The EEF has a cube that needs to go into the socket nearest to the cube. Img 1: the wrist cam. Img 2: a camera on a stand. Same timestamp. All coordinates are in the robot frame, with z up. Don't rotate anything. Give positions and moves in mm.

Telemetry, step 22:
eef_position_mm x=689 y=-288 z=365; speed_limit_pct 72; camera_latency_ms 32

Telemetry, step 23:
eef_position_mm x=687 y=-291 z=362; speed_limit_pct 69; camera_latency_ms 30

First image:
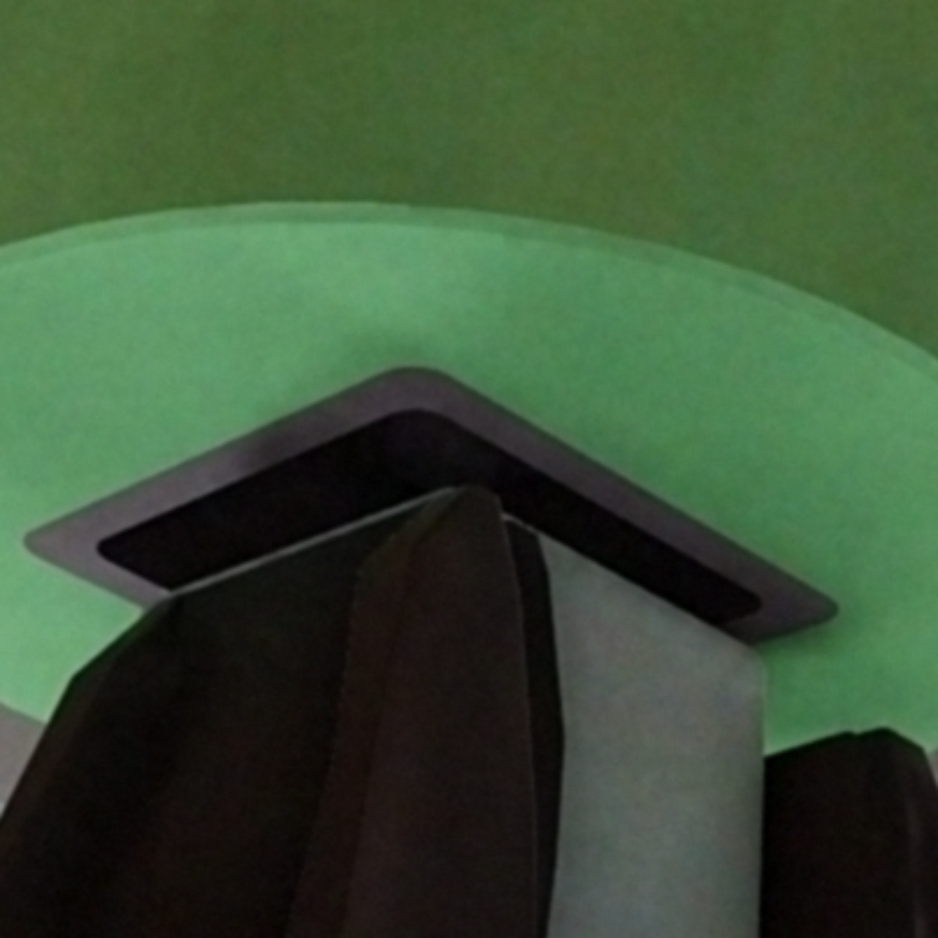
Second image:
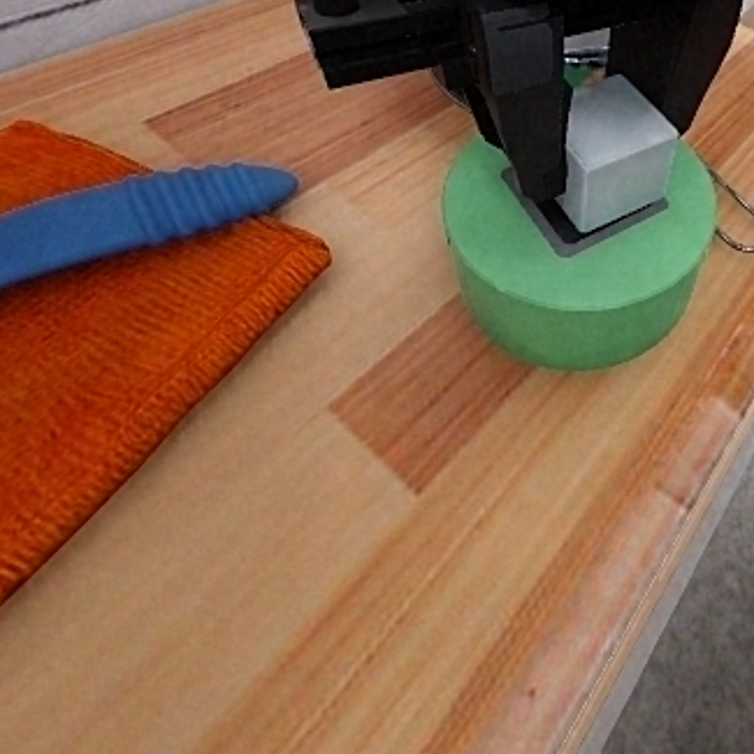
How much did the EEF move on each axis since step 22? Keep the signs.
x=-2 y=-3 z=-3
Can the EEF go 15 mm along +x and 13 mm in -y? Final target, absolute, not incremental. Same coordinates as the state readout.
x=702 y=-304 z=362
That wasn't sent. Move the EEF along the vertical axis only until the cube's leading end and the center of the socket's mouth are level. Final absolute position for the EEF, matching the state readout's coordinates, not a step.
x=687 y=-291 z=361
